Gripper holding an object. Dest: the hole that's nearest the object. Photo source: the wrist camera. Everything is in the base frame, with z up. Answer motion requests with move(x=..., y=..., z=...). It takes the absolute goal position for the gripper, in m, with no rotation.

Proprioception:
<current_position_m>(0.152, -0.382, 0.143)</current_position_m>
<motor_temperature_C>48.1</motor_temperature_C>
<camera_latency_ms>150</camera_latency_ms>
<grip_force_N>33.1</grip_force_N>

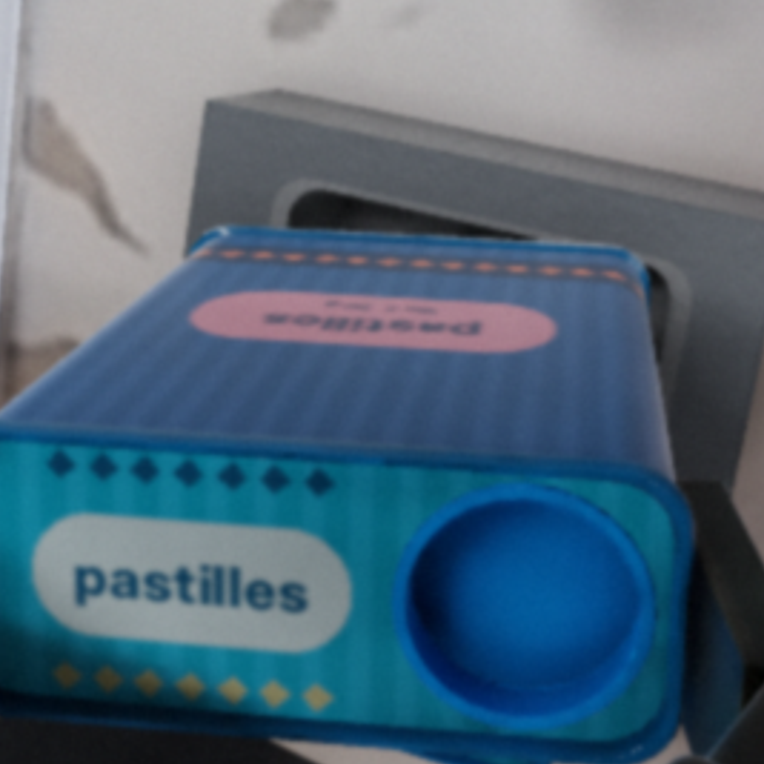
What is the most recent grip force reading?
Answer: 33.1 N
